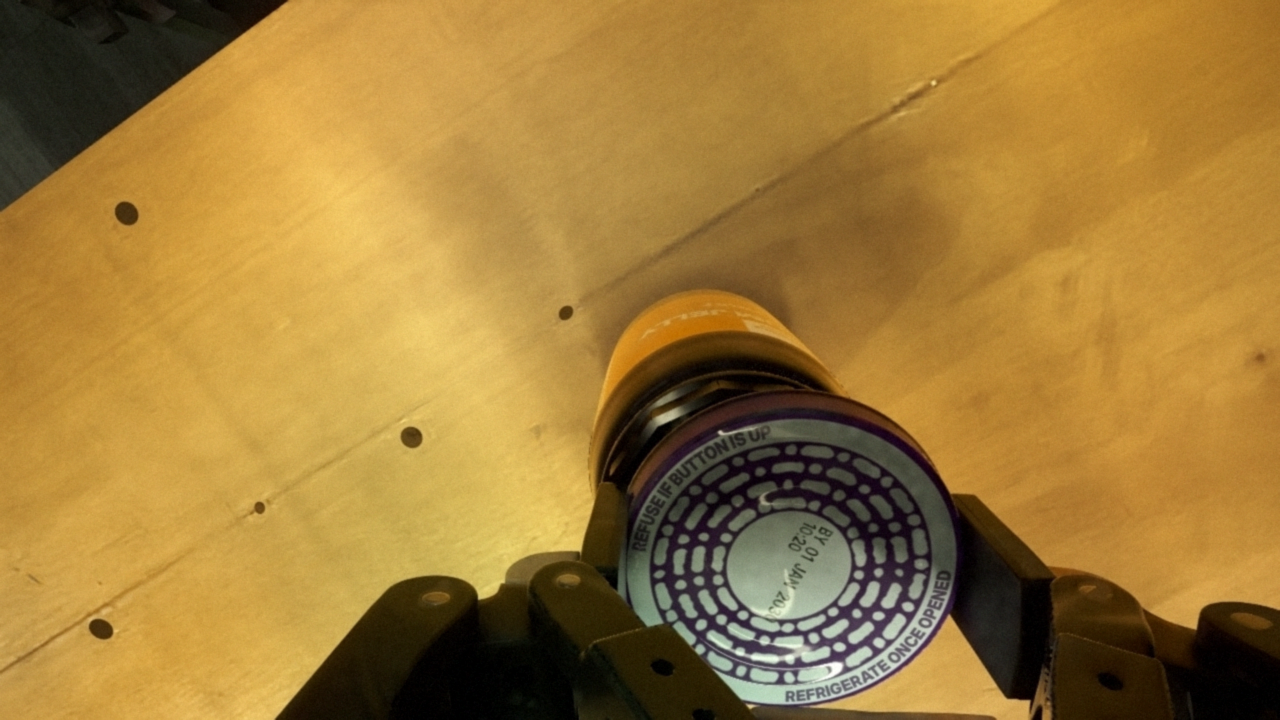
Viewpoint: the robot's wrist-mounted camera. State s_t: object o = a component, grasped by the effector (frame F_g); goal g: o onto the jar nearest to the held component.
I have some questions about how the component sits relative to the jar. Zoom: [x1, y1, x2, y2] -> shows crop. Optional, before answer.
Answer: [590, 160, 1150, 720]
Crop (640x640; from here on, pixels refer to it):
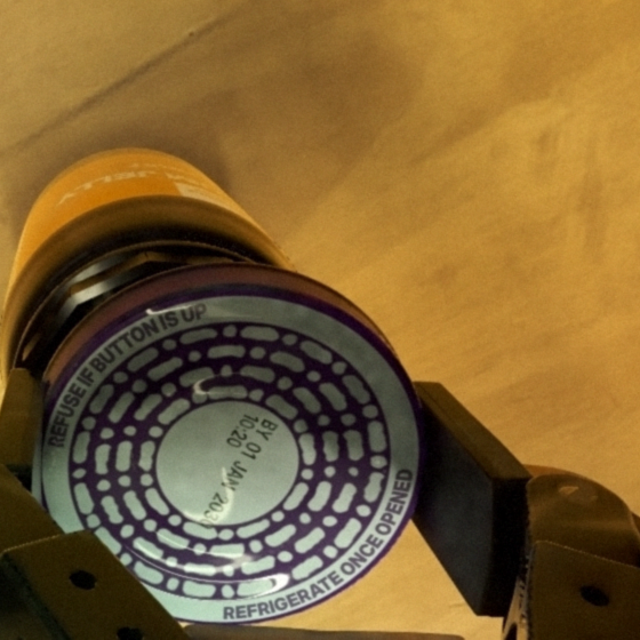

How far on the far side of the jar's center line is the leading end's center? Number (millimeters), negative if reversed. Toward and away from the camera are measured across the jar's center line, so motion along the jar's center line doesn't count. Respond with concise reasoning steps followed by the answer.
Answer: Leading end at (219, 438), jar at (174, 415)
Gap along the axis ≈ 7.5 mm
Pushed straight on, it lands at (212, 420)
Its miss has a component of 16.7 px farther from the camera
Scale that way ≈ 5.01 px/mm
Offset = 16.7 / 5.01 = 3.3 mm
Final answer: 3.3

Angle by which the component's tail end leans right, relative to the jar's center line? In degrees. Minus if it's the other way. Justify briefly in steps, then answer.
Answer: Leading end at (219, 438)
10 mm back along its center line: (229, 470)
If it were straight, that would be at (230, 465)
The difference has a component of 3.0 px left
At about 6.06 px/mm, that's 3.0 / 6.06 = 0.5 mm
Its tail end leans asin(0.5 / 10) = 3° that way, so its leading end points right
Final answer: -3

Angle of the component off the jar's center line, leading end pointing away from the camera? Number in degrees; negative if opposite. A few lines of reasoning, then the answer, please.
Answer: Leading end at (219, 438)
10 mm back along its center line: (229, 470)
If it were straight, that would be at (230, 465)
The difference has a component of 4.6 px farther from the camera
At about 5.53 px/mm, that's 4.6 / 5.53 = 0.8 mm
Its tail end leans asin(0.8 / 10) = 5° that way, so its leading end points closer to the camera
Final answer: -5
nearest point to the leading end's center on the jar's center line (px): (179, 432)
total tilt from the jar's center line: 6°
